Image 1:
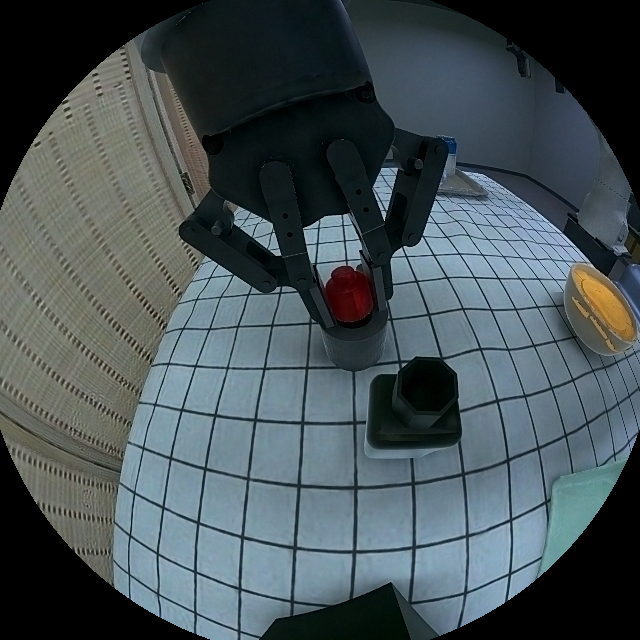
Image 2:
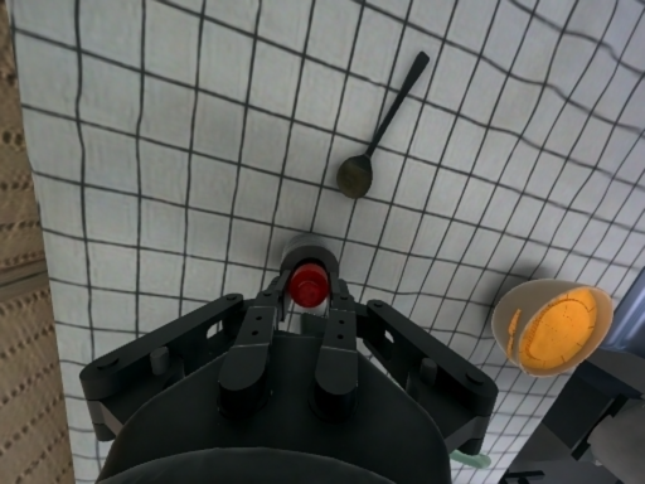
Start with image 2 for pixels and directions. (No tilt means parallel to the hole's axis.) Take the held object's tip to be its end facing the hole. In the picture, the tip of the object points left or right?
right

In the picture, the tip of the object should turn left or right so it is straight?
left

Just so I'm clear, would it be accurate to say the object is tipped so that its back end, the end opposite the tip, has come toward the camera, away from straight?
Yes

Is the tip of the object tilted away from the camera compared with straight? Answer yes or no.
yes

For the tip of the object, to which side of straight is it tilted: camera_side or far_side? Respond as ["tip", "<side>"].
["tip", "far_side"]

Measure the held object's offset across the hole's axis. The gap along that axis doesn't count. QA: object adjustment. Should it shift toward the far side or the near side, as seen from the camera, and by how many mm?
Near side, 3 mm

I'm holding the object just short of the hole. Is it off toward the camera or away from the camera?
It's off away from the camera.
